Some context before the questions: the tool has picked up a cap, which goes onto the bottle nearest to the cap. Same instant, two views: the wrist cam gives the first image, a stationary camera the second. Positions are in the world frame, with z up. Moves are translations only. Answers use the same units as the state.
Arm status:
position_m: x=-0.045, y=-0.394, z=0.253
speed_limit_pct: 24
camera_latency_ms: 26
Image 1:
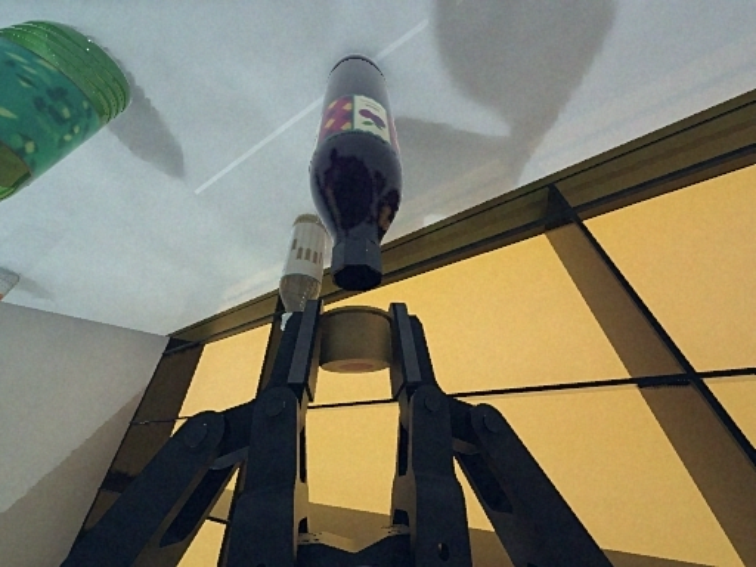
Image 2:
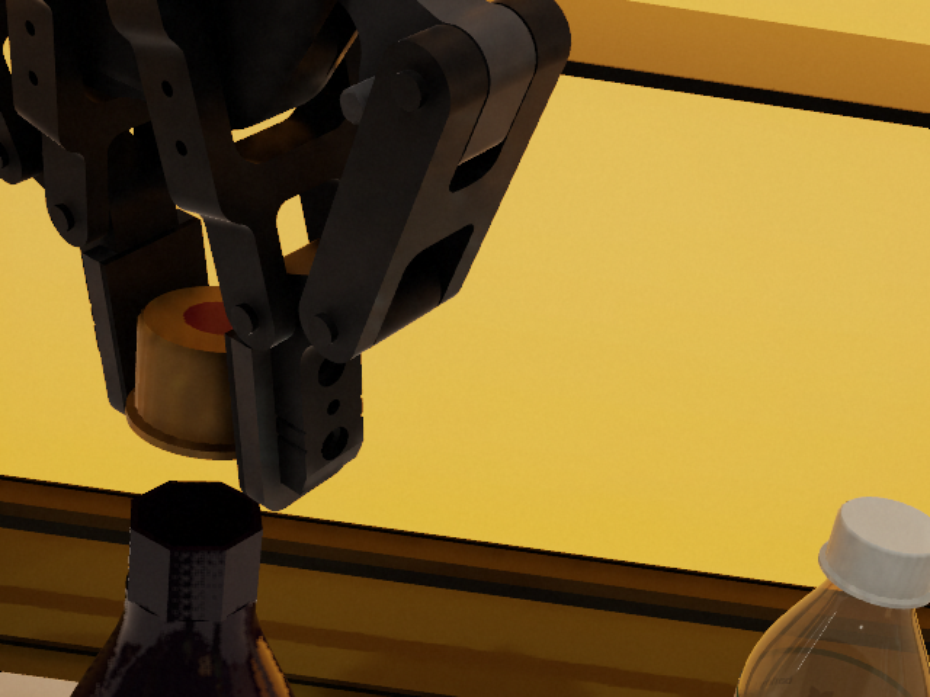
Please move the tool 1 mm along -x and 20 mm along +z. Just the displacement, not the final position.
x=-0.001, y=0.000, z=0.020
